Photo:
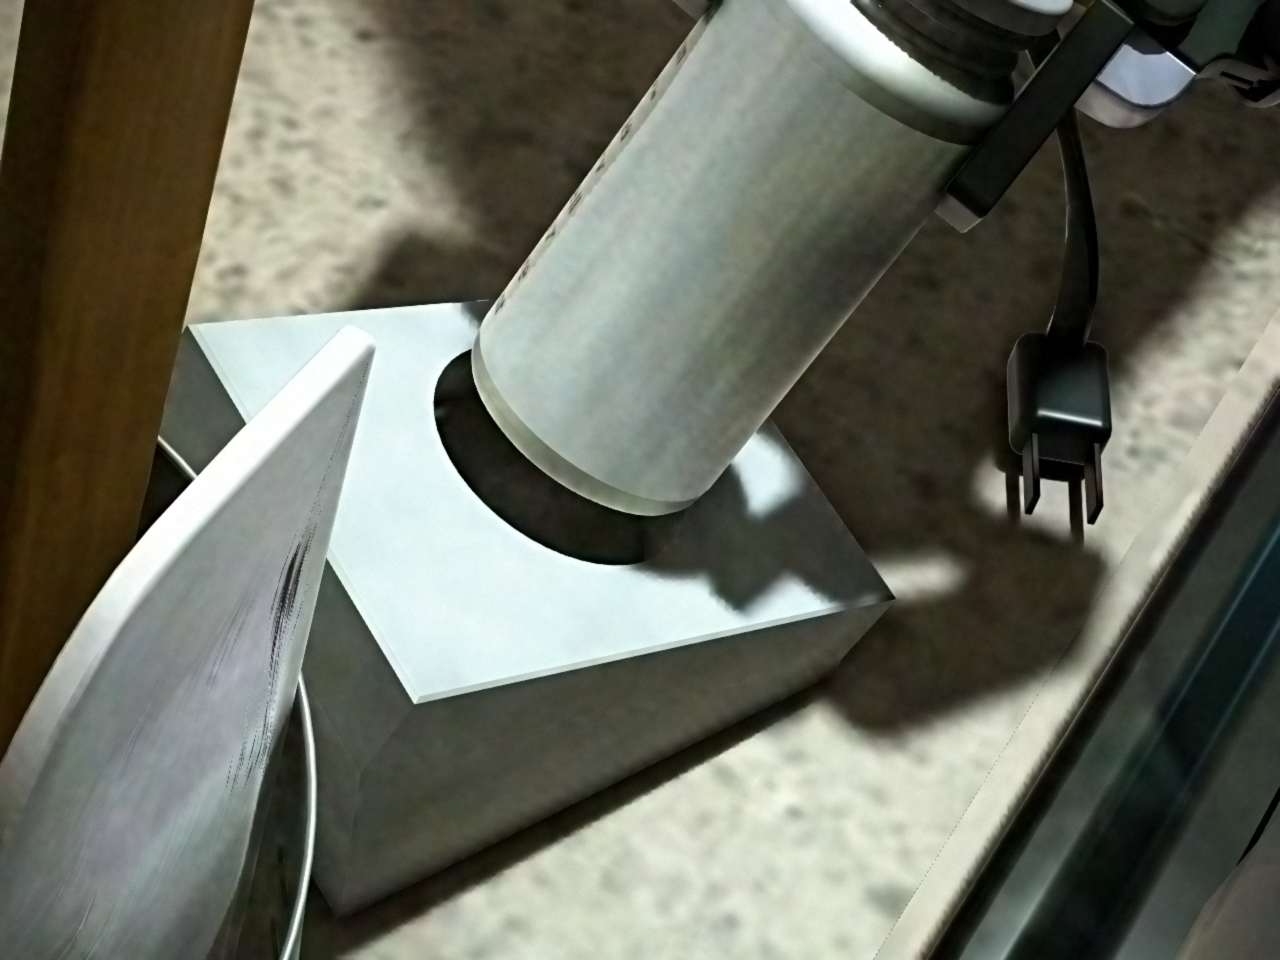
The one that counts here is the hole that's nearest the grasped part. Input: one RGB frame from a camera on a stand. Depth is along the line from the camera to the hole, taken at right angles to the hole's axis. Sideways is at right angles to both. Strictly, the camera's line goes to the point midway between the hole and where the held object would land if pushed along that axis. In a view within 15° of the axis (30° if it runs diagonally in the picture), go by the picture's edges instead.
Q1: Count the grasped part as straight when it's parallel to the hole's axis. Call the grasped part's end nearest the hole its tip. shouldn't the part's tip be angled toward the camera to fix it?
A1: no

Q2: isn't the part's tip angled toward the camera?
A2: yes

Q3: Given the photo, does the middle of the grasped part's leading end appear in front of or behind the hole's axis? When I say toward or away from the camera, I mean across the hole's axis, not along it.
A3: Behind

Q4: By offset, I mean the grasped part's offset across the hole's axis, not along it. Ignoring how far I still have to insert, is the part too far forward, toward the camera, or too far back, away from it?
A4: It's too far back.
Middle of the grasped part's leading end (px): (581, 424)
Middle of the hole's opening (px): (561, 451)
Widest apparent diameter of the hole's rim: 287 px
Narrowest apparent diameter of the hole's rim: 171 px
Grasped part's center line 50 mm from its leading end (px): (752, 200)
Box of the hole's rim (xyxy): [433, 343, 685, 564]
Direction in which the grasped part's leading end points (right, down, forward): [-0.54, 0.69, 0.49]
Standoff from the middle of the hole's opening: 4 mm
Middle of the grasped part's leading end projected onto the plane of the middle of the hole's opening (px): (569, 440)
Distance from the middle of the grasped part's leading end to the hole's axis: 4 mm
